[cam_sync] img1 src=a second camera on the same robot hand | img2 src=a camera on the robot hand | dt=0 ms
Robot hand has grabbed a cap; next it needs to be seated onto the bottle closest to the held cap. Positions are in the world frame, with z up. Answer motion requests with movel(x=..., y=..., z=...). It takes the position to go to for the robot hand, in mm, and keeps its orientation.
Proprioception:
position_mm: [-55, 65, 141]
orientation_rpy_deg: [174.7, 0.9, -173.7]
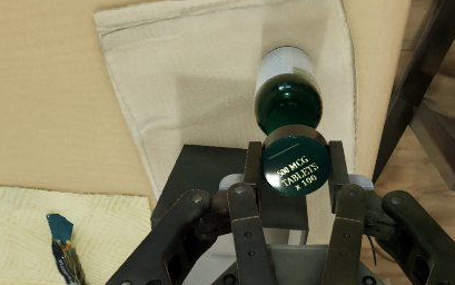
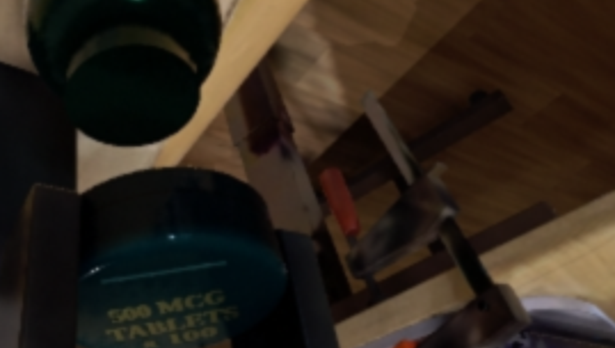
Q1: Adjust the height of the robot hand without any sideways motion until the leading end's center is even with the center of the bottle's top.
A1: movel(x=-55, y=65, z=106)
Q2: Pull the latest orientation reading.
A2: [174.7, 0.9, -173.7]
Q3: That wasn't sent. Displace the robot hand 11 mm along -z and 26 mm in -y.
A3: movel(x=-55, y=39, z=130)
